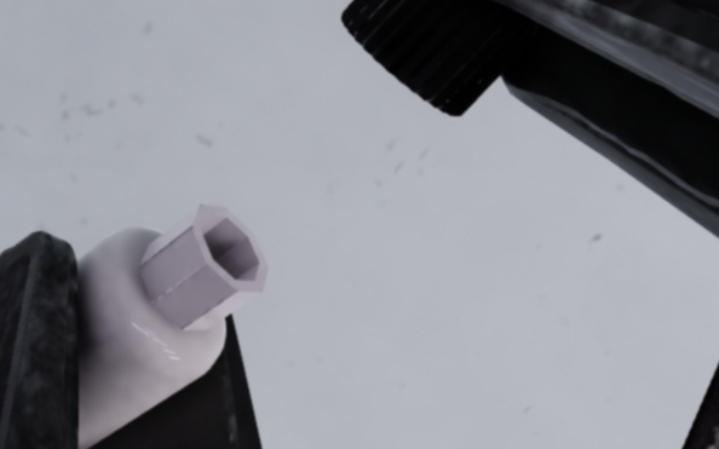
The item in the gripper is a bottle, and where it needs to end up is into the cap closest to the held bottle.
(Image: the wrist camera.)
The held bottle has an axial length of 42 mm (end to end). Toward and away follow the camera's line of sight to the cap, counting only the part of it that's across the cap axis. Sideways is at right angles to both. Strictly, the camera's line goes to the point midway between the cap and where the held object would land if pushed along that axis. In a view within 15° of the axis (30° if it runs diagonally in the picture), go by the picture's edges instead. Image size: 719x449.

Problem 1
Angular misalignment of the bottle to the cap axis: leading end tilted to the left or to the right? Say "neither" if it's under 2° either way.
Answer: Right
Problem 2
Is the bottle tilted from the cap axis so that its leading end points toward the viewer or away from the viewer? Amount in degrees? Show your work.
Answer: Leading end at [231, 247]
20 mm back along its center line: [122, 327]
If it were straight, that would be at [126, 357]
The difference has a component of 14.0 px away from the viewer
At about 4.28 px/mm, that's 14.0 / 4.28 = 3.3 mm
Its back end leans asin(3.3 / 20) = 9° that way, so its leading end points toward the viewer
So: 9° toward
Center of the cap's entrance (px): [397, 66]
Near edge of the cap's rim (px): [391, 72]
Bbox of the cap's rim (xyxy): [348, 23, 449, 110]
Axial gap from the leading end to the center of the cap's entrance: 27.7 mm
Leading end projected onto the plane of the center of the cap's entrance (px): [401, 69]
